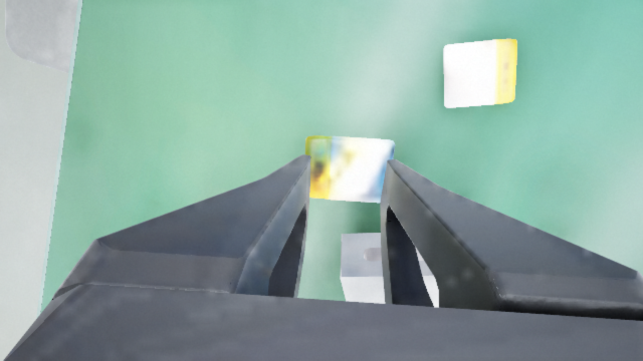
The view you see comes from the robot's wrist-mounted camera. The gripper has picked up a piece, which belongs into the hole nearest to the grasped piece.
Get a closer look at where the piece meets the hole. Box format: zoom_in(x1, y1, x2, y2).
zoom_in(250, 70, 520, 340)
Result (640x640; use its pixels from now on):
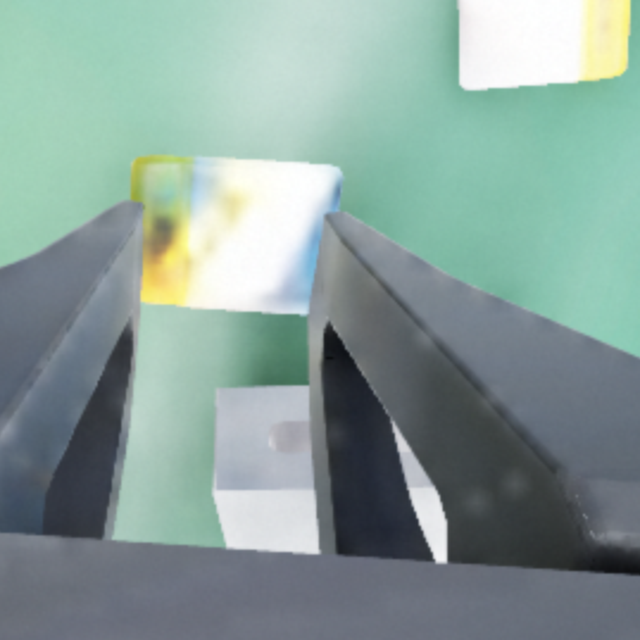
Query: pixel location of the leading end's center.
(223, 305)
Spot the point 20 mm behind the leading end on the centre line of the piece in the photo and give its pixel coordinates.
(235, 176)
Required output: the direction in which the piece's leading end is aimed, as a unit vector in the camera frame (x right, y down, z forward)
[-0.03, 0.75, 0.66]
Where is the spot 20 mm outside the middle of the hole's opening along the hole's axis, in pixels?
(354, 364)
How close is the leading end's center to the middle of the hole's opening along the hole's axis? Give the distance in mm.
33.7 mm
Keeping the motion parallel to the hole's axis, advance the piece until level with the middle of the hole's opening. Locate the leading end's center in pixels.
(247, 433)
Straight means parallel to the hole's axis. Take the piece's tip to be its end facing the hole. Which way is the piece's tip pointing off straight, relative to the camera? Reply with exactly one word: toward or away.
toward
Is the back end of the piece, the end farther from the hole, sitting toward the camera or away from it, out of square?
Away from it
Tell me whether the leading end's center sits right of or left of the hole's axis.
Left
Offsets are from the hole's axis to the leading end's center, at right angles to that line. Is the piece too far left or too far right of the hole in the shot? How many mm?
Left, 15.9 mm
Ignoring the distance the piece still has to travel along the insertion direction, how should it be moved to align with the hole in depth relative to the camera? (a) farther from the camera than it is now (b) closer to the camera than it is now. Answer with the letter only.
b
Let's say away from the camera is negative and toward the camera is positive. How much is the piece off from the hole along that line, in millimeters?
-1.8 mm
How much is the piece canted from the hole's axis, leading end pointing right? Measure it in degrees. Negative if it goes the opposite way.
-10
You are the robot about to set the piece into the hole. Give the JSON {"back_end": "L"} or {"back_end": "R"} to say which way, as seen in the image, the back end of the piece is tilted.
{"back_end": "R"}
